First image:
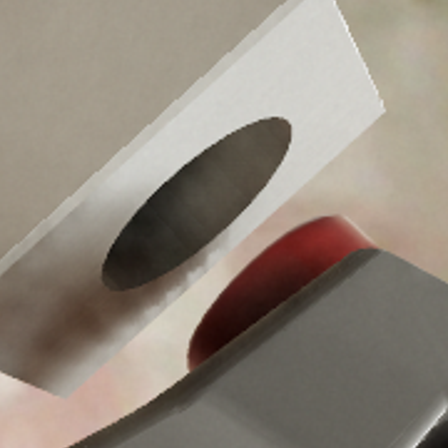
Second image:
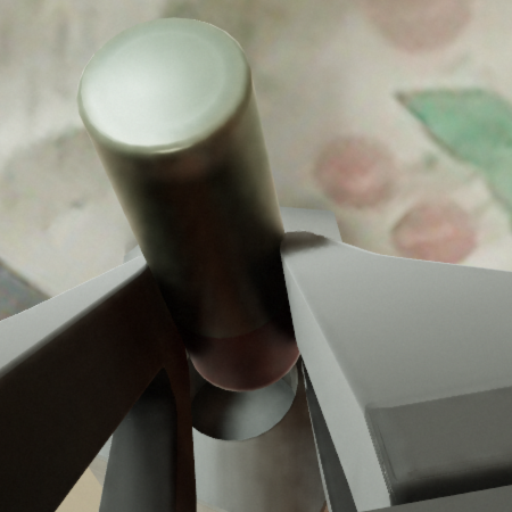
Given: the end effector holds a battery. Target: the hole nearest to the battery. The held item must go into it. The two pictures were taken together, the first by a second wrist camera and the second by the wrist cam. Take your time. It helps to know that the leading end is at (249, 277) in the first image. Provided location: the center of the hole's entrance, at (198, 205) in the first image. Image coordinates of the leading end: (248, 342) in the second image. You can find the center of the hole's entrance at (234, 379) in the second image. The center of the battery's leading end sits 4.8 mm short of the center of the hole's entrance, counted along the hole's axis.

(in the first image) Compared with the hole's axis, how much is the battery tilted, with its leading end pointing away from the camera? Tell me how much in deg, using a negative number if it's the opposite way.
1
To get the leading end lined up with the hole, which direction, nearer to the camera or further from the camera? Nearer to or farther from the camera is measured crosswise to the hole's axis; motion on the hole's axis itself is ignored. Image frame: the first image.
nearer
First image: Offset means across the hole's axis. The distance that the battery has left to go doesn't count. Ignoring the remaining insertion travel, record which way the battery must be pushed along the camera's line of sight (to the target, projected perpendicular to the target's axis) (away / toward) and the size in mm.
Toward, 3.3 mm
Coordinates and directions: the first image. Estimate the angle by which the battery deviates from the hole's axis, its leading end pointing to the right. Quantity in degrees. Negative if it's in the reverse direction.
-3
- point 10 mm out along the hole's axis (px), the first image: (302, 322)
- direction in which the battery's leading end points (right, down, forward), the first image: [-0.66, -0.66, 0.36]
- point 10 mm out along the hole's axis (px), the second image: (227, 345)
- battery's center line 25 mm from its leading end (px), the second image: (213, 238)
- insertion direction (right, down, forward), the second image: [0.03, 0.54, 0.84]
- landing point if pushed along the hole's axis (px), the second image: (251, 358)
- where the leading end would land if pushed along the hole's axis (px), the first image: (201, 223)
